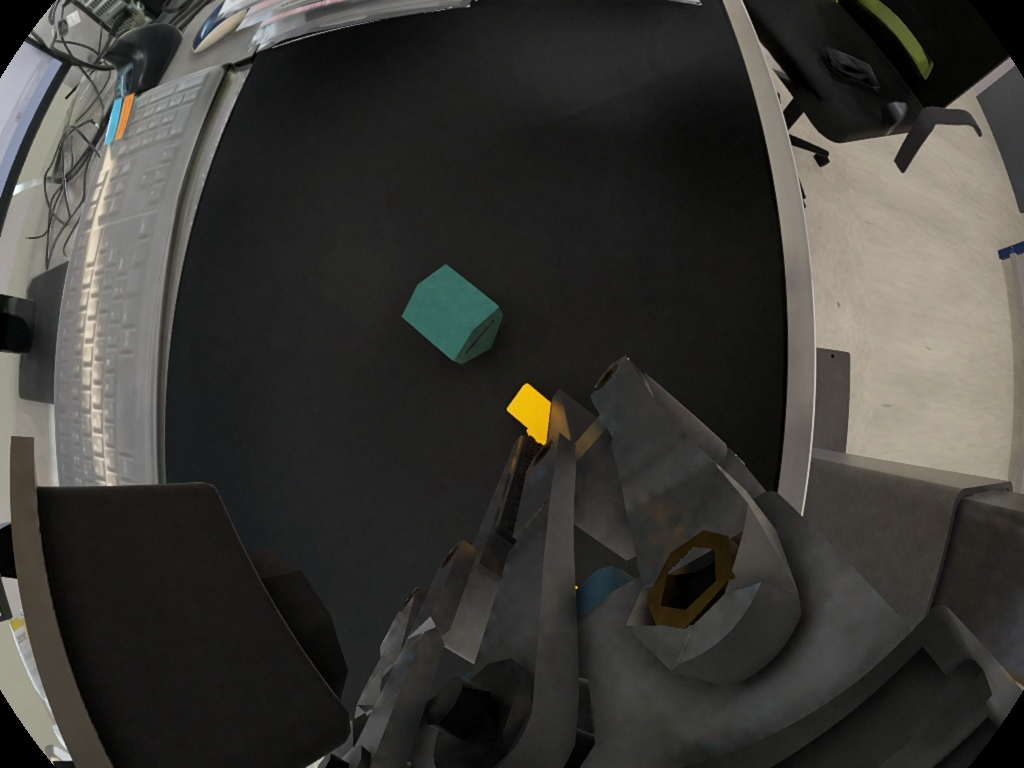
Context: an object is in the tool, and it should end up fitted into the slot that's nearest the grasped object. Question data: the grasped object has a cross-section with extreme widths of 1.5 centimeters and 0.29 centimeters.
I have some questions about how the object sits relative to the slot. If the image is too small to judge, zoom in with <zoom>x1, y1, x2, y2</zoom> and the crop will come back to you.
<zoom>420, 320, 590, 490</zoom>
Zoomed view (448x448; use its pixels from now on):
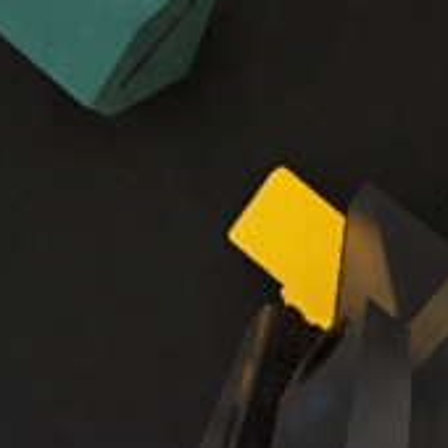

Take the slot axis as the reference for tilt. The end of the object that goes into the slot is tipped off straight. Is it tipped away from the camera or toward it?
away

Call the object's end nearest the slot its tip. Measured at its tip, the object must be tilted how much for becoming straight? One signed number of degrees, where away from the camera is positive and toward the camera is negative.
-3°

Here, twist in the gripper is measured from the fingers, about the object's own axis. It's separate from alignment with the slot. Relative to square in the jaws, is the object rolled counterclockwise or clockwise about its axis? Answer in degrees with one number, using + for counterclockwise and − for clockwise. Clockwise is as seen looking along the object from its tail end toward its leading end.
20

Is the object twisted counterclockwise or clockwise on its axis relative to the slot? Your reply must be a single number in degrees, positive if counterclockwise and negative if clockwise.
32

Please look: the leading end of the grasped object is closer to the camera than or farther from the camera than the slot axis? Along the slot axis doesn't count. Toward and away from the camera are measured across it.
farther

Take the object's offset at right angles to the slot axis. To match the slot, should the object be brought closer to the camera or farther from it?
Closer
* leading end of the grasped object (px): (252, 202)
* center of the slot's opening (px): (157, 44)
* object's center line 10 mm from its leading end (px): (302, 244)
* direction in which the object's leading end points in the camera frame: [-0.76, -0.64, 0.14]
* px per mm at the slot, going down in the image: 6.6
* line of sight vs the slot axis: 77 degrees
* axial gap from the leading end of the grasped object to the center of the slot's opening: 26.3 mm
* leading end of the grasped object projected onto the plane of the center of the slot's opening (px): (122, 92)
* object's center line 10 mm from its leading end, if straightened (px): (302, 245)
